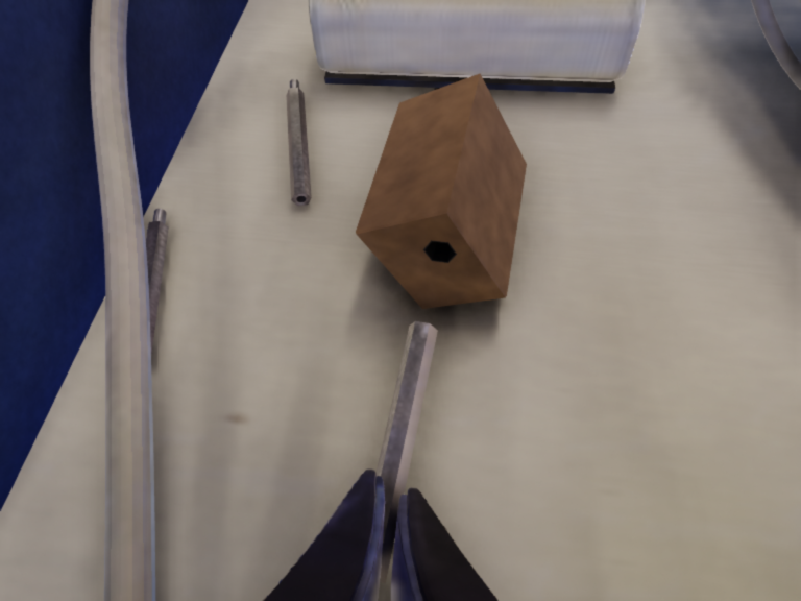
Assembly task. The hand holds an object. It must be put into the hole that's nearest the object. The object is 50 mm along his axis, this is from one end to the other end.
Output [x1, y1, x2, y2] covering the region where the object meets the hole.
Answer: [260, 170, 630, 540]
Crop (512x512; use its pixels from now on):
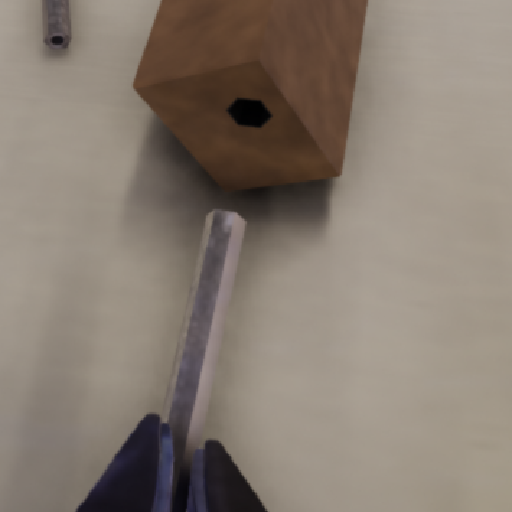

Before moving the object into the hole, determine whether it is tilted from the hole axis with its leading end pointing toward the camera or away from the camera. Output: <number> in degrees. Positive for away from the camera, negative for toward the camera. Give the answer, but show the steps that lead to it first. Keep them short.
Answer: If it were straight, the object would be seen about 61° from end-on
It's seen about 69° from end-on
Its tail end leans 69 - 61 = 8° away from the camera, so its leading end points toward the camera
=> -8

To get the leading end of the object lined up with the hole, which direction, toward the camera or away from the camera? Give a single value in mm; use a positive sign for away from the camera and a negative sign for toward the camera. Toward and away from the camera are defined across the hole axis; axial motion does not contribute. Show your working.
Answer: Leading end at x=226, y=218, hole at x=249, y=113
Gap along the axis ≈ 18.1 mm
Pushed straight in, it lands at x=250, y=115
Its miss has a component of 2.2 px away from the camera
Scale that way ≈ 4.05 px/mm
Offset = 2.2 / 4.05 = 0.5 mm
=> -0.5

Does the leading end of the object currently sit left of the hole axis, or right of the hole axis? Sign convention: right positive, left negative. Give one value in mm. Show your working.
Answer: Leading end at x=226, y=218, hole at x=249, y=113
Gap along the axis ≈ 18.1 mm
Pushed straight in, it lands at x=250, y=115
Its miss has a component of 2.0 px right
Scale that way ≈ 6.71 px/mm
Offset = 2.0 / 6.71 = 0.3 mm
=> +0.3

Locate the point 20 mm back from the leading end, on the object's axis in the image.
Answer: x=195, y=360

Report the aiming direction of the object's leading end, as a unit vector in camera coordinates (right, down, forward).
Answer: [0.21, -0.89, 0.40]

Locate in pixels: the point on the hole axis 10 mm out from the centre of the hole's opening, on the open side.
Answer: x=236, y=167

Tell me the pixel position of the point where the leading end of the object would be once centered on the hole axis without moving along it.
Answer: x=225, y=215

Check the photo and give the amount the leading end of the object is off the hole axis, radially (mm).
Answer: 0.6
